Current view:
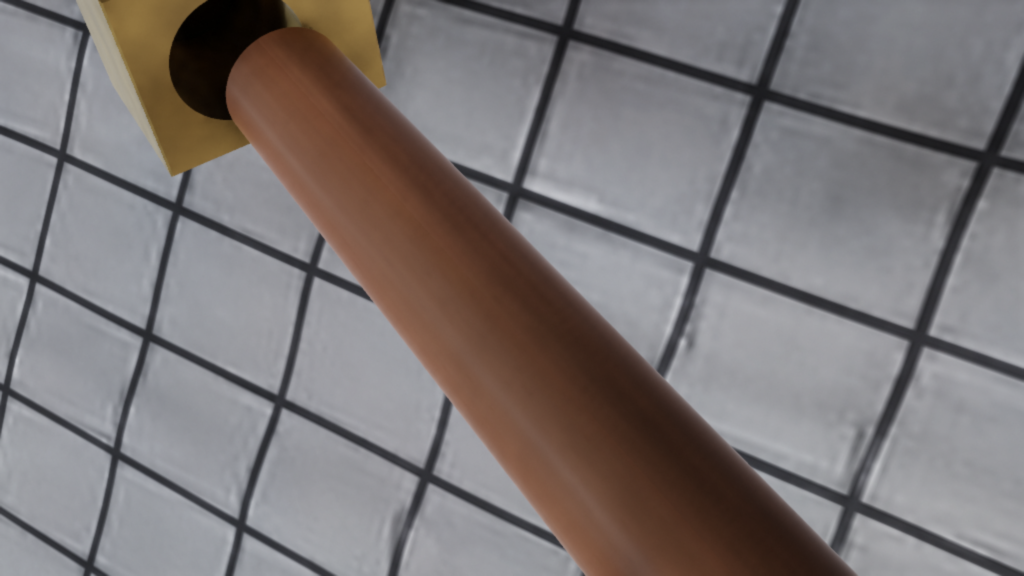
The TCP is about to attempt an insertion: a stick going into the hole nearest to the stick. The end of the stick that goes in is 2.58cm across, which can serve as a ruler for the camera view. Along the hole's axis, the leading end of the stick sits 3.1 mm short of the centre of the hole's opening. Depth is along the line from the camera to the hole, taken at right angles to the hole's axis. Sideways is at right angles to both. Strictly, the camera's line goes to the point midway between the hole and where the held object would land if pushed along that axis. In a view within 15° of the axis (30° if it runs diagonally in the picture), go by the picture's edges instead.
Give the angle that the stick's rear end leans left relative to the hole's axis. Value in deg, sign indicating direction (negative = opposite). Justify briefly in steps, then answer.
Leading end at (285, 84)
50 mm back along its center line: (401, 217)
If it were straight, that would be at (400, 218)
The difference has a component of 2.2 px right
At about 5.72 px/mm, that's 2.2 / 5.72 = 0.4 mm
Its rear end leans asin(0.4 / 50) = 0° that way
Answer: 0
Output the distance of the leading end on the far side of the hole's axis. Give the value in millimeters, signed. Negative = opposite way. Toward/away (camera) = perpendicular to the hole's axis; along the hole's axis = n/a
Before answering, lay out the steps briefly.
Leading end at (285, 84), hole at (239, 57)
Gap along the axis ≈ 3.1 mm
Pushed straight in, it lands at (279, 77)
Its miss has a component of 41.2 px away from the camera
Scale that way ≈ 4.25 px/mm
Offset = 41.2 / 4.25 = 9.7 mm
Answer: 9.7
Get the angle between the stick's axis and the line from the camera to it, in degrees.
36°
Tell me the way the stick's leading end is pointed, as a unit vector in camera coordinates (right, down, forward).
[-0.54, -0.58, 0.61]
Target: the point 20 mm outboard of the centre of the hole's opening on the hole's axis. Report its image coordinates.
(279, 105)
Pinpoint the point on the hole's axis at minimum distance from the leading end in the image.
(245, 64)
